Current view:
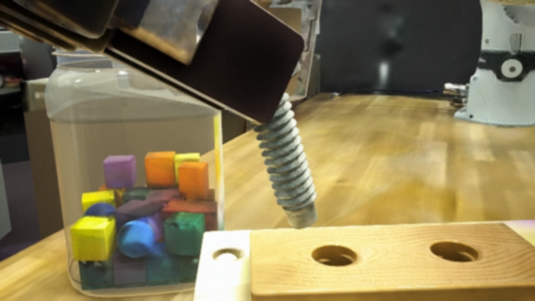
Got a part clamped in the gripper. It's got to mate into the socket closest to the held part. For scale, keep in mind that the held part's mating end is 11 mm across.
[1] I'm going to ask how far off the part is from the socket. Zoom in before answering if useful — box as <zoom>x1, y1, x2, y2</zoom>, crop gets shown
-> <zoom>180, 41, 440, 301</zoom>
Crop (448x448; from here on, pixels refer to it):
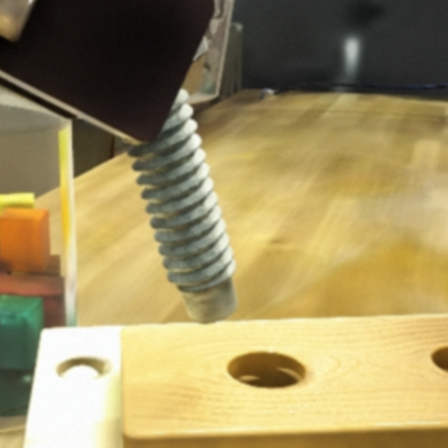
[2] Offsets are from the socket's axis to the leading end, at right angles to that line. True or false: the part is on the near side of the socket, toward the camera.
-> True
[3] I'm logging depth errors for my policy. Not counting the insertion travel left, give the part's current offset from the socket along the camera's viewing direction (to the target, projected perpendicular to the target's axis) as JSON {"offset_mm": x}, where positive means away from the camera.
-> {"offset_mm": -5.2}
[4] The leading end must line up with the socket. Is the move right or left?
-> right
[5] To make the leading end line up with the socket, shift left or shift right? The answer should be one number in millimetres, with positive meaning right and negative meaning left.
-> 8.9
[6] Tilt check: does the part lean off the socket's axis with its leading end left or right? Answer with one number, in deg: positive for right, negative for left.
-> 15
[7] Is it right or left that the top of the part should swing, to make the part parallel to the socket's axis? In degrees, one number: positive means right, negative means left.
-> 15
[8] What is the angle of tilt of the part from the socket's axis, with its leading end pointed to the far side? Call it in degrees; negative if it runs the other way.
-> 7
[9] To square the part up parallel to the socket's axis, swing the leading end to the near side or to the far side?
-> near side
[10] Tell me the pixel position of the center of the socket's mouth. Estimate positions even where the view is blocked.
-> (266, 368)
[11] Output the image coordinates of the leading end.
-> (214, 311)
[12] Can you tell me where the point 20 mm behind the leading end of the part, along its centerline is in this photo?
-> (181, 203)
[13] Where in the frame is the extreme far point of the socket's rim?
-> (265, 350)
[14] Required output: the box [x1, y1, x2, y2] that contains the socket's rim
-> [227, 350, 305, 387]
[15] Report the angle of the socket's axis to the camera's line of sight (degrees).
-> 63
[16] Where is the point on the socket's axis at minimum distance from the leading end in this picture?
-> (268, 301)
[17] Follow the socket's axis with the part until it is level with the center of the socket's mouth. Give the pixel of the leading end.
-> (213, 380)
